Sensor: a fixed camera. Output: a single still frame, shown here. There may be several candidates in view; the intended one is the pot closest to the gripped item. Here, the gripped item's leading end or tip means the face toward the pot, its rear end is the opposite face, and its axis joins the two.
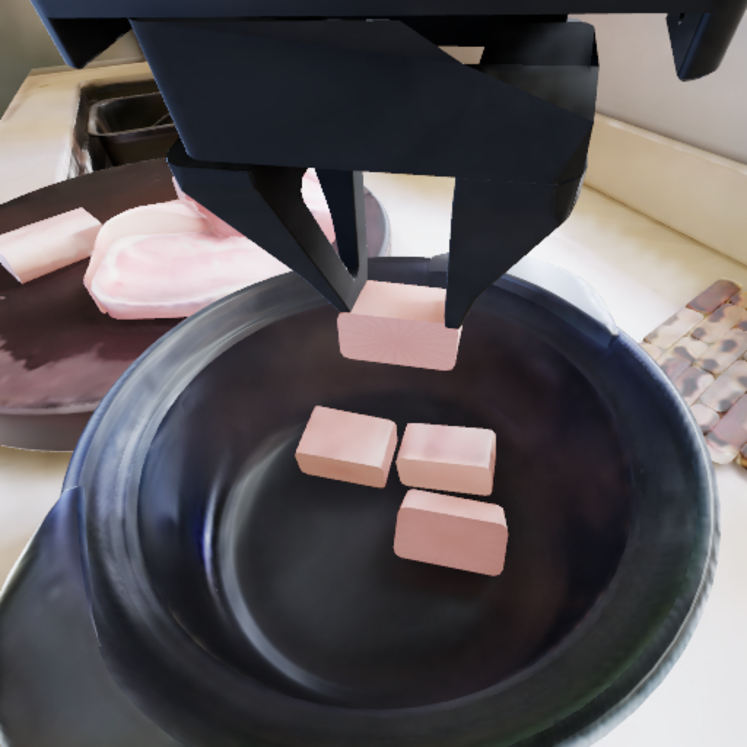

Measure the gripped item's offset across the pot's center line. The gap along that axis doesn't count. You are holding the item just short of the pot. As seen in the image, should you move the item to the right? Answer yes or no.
No
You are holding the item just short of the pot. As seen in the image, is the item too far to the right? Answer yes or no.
Yes
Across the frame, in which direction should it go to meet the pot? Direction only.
left
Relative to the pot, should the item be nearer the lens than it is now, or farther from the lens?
Nearer
